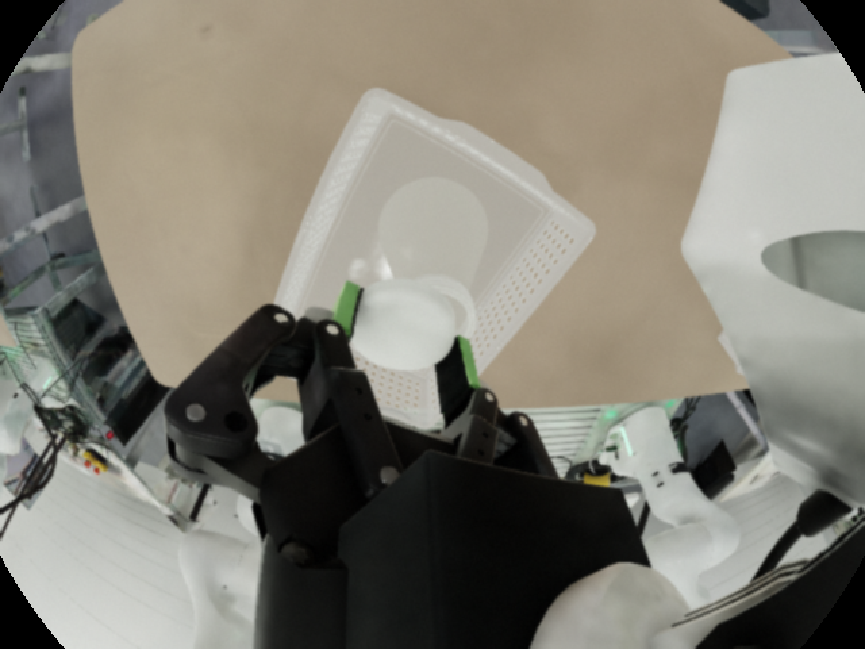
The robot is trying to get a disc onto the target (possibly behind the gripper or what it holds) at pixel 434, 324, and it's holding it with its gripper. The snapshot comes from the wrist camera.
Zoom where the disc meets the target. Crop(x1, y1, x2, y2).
crop(290, 210, 530, 450)
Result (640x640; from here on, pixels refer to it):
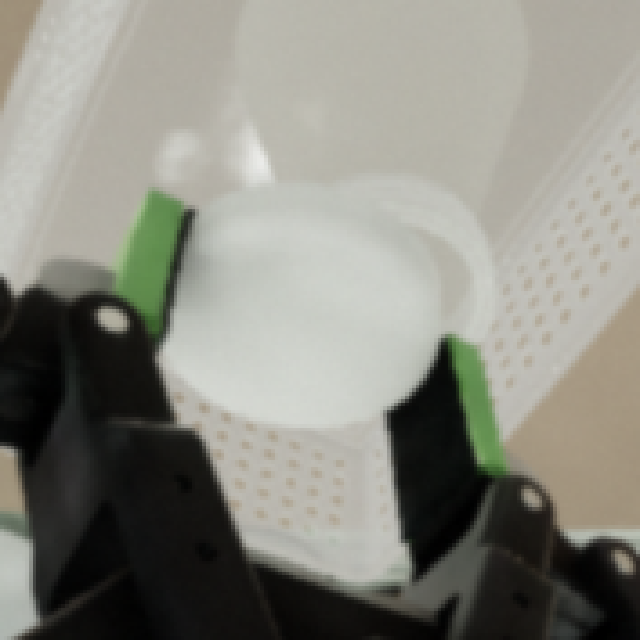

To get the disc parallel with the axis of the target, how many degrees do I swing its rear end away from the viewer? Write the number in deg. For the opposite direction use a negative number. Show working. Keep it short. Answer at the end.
If it were straight, the disc would be seen about 33° from end-on
It's seen about 44° from end-on
Its rear end leans 44 - 33 = 11° away from the viewer, so its leading end points toward the viewer
So: -11

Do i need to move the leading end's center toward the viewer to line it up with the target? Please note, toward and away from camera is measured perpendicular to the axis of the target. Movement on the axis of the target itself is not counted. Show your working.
Leading end at (302, 290), target at (384, 304)
Gap along the axis ≈ 6.7 mm
Pushed straight on, it lands at (304, 271)
Its miss has a component of 28.2 px toward the viewer
Scale that way ≈ 4.18 px/mm
Offset = 28.2 / 4.18 = 6.7 mm
So: No
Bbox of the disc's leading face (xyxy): [166, 179, 440, 380]
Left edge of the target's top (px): (271, 298)
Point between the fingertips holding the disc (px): (293, 302)
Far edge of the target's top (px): (377, 391)
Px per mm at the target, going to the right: 4.9
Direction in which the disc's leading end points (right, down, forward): [0.04, -0.70, 0.72]
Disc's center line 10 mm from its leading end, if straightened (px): (298, 320)
